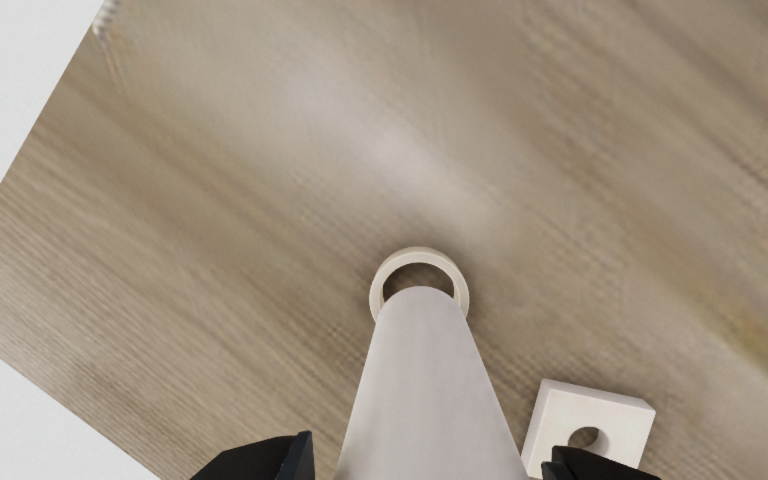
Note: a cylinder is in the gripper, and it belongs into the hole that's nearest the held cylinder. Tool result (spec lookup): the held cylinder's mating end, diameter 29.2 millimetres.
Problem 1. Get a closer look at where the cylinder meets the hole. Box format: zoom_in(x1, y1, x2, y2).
zoom_in(290, 180, 590, 480)
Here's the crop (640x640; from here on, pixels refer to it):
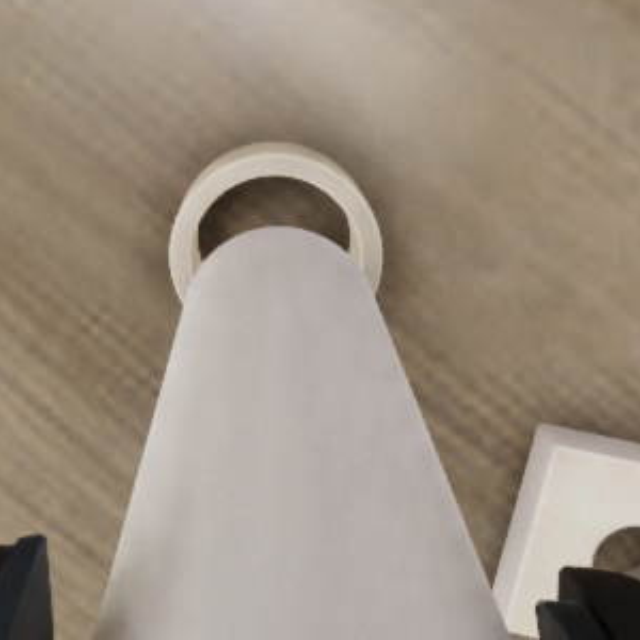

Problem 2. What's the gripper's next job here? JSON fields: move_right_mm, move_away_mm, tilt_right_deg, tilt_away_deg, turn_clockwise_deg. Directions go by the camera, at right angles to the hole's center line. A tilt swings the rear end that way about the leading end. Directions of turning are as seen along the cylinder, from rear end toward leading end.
{"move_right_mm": 0.1, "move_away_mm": 0.0, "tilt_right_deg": 0, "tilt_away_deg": 0, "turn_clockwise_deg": 0}
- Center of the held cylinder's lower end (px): (279, 318)
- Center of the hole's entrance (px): (275, 259)
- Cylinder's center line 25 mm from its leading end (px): (284, 400)
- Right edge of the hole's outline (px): (362, 253)
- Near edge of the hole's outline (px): (267, 175)
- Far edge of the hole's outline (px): (282, 341)
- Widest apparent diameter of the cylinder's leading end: 192 px
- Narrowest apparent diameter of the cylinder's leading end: 181 px
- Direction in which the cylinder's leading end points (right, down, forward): [0.08, -0.14, 0.99]
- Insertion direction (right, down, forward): [0.07, -0.14, 0.99]
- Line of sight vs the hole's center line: 18°
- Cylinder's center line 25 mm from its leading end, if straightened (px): (286, 399)
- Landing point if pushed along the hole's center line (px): (274, 259)
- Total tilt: 1°
